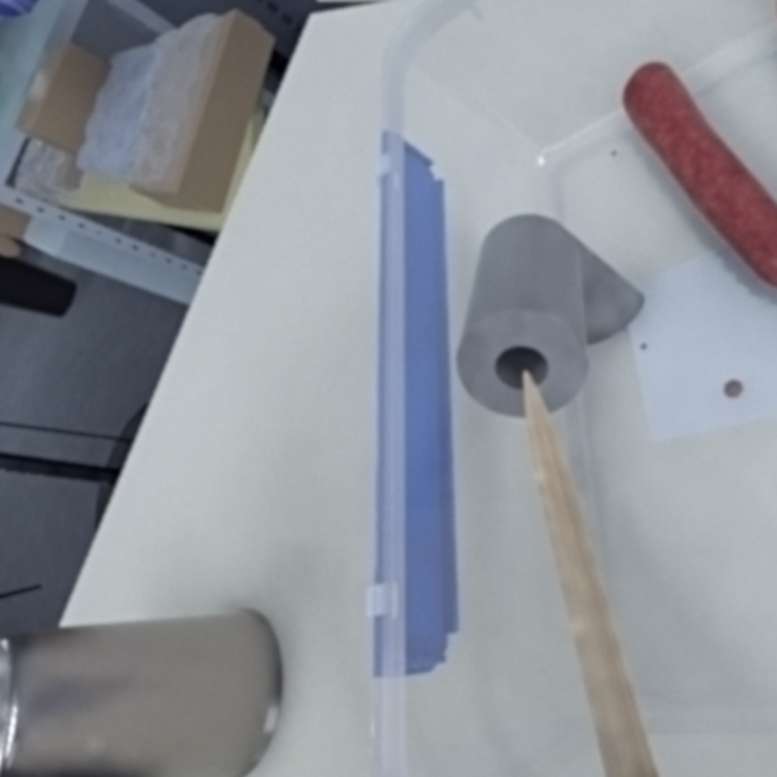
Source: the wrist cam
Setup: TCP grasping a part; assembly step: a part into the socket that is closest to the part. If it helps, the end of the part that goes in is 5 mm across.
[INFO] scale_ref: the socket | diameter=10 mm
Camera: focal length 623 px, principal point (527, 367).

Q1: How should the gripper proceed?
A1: Tilt the part's rear end 12° left and 3° toward the camera, pivoting on its leading end. Move the part 4.7 mm away from the camera. Then guide it straight in.
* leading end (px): (525, 370)
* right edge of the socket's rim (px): (548, 370)
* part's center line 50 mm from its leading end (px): (600, 656)

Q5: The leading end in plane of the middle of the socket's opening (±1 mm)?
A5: no
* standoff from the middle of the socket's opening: 7.1 mm
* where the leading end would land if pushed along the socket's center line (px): (526, 347)
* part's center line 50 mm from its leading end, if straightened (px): (507, 646)
